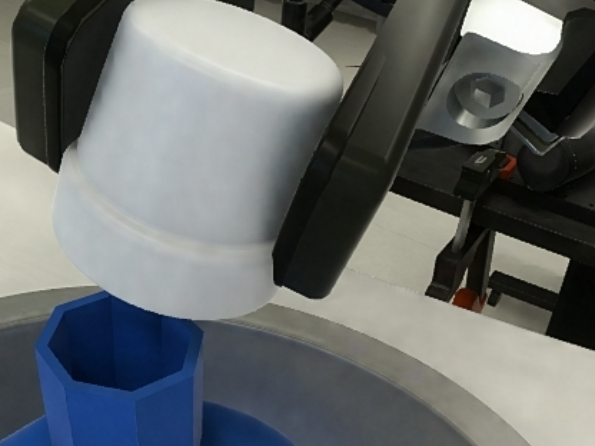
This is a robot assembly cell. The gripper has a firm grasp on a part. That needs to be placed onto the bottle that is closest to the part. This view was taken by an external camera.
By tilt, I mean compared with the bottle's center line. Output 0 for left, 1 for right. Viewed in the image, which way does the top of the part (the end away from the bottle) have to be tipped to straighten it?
0
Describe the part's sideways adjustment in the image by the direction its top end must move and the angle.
Left, 13°
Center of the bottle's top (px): (120, 339)
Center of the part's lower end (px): (169, 236)
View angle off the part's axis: 56°
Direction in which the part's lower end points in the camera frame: [-0.40, 0.86, 0.31]
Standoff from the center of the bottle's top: 15.2 mm
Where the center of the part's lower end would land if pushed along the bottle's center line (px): (167, 347)
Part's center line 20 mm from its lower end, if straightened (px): (181, 51)
